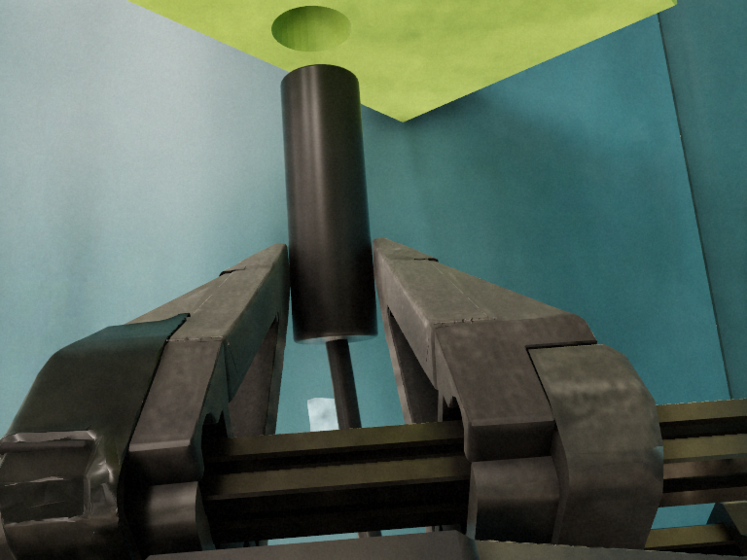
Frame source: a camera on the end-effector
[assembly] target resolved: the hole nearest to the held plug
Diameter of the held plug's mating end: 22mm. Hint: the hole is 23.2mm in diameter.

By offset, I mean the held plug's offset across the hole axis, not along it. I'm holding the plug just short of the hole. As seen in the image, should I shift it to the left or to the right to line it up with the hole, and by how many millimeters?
To the left, 1.2 mm
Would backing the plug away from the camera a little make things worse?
No
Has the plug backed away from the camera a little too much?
No
